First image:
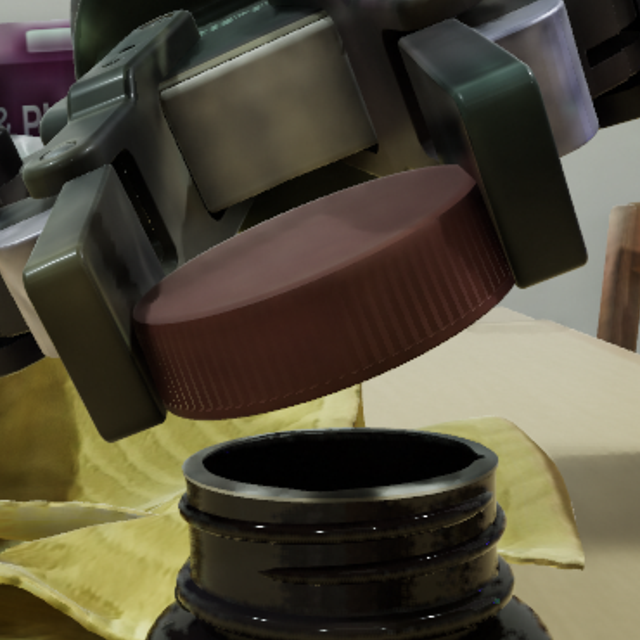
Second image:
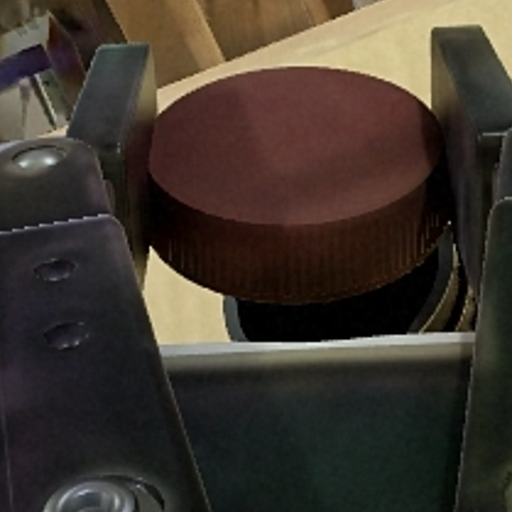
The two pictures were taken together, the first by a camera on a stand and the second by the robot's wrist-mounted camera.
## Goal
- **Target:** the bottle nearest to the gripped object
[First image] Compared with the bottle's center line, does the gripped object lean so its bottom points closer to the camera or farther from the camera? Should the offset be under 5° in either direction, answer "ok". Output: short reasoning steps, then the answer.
If it were straight, the gripped object would be seen about 84° from end-on
It's seen about 74° from end-on
Its back end leans 84 - 74 = 10° closer to the camera, so its bottom points farther from the camera
=> farther
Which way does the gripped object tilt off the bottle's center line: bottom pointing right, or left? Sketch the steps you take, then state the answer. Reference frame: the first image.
Bottom at [335, 328]
10 mm back along its center line: [301, 246]
If it were straight, that would be at [331, 237]
The difference has a component of 30.5 px left
At about 9.26 px/mm, that's 30.5 / 9.26 = 3.3 mm
Its back end leans asin(3.3 / 10) = 19° that way, so its bottom points right
=> right
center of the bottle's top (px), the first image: [337, 456]
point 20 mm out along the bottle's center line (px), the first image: [330, 278]
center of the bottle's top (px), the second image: [334, 271]
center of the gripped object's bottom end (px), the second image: [295, 204]
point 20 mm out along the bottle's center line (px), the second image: [283, 174]
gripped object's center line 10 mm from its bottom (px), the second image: [292, 140]
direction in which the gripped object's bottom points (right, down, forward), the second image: [0.05, 0.93, 0.37]
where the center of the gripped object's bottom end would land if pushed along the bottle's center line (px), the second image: [332, 272]
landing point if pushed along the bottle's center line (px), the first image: [340, 456]
